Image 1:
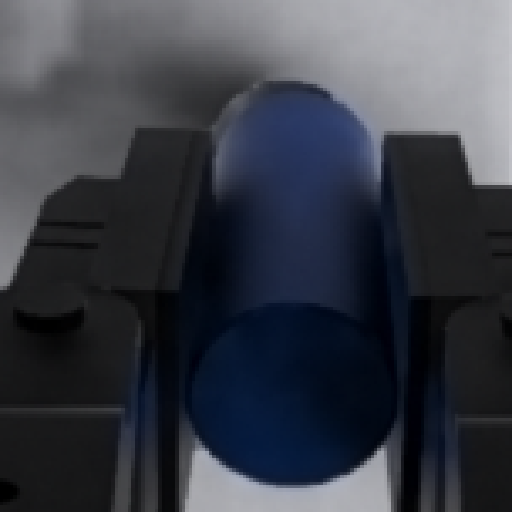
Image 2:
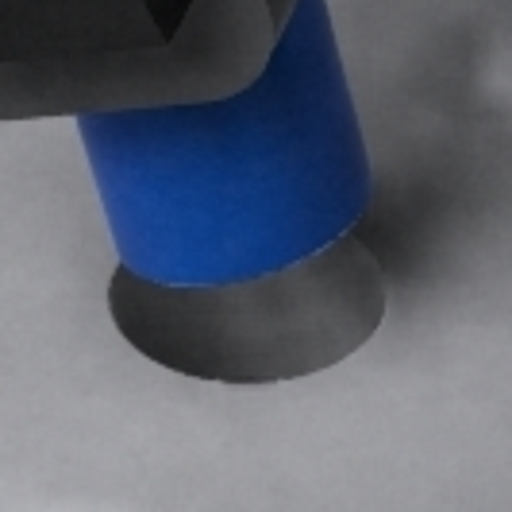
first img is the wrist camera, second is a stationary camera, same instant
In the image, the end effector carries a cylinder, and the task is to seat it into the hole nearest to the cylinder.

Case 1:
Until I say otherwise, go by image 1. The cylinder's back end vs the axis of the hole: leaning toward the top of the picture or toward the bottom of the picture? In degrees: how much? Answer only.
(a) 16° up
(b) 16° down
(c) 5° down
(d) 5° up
b
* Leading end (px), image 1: x=296, y=165
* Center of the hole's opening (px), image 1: x=286, y=160
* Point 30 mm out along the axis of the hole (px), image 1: x=305, y=190
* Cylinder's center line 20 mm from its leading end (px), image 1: x=295, y=245
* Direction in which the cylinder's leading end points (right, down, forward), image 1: [0.04, -0.22, 0.98]
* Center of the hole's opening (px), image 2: x=248, y=291
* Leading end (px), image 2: x=246, y=217
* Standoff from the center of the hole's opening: 6.2 mm
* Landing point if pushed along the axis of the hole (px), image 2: x=246, y=298
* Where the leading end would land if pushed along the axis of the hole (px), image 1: x=293, y=160
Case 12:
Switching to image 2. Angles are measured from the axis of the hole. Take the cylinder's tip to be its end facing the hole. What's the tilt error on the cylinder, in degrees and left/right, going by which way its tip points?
15° right
